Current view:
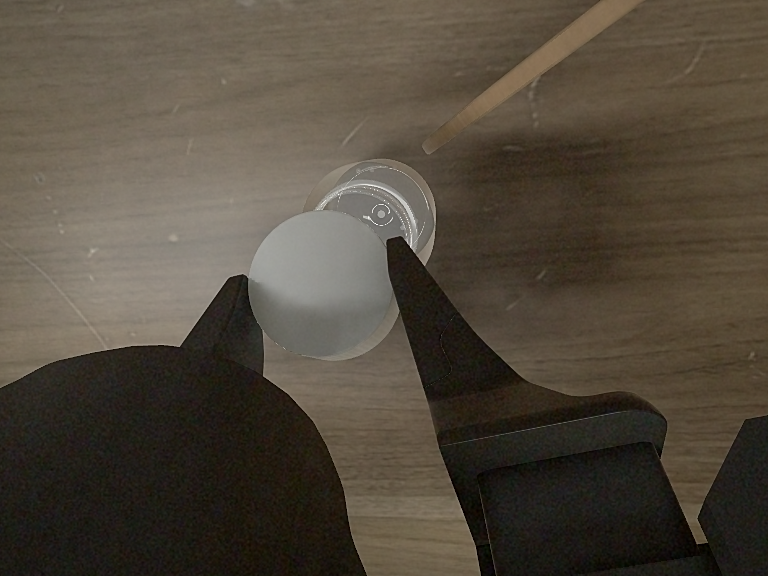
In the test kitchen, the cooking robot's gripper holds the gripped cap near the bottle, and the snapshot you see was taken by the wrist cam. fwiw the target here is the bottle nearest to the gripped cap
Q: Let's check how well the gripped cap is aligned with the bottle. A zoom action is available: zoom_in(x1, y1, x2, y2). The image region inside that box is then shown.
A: zoom_in(190, 140, 490, 440)
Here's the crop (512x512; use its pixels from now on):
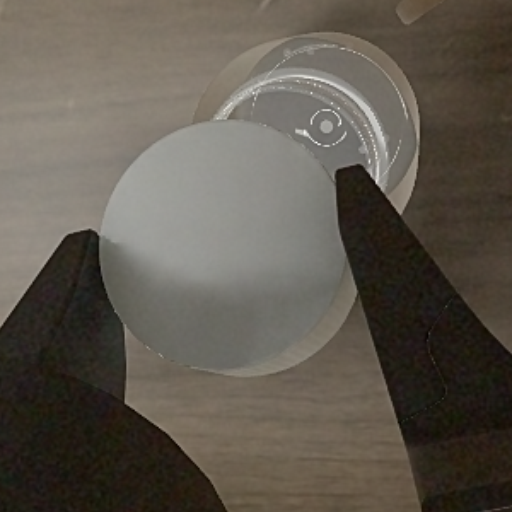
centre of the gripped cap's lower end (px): [247, 260]
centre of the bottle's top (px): [284, 175]
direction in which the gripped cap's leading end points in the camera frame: [0.13, 0.16, 0.98]
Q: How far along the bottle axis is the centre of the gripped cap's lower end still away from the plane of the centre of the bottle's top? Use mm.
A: Hard to tell from nearly end-on: roughly 6 to 24 mm. A look from the side would help.
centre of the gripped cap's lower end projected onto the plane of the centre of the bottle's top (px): [261, 241]
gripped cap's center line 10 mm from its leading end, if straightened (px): [236, 276]
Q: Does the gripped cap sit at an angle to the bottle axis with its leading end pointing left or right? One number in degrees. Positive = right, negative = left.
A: 3
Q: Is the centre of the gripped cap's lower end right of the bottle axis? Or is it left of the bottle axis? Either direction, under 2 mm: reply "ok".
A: left
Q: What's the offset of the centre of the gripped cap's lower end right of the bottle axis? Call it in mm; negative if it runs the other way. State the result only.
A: -4.1
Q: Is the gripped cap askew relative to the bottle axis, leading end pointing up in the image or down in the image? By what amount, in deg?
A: 23° down
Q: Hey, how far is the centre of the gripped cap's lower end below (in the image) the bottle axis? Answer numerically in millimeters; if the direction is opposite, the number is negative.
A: 11.5
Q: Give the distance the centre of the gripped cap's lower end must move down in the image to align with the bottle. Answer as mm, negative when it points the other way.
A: -11.5
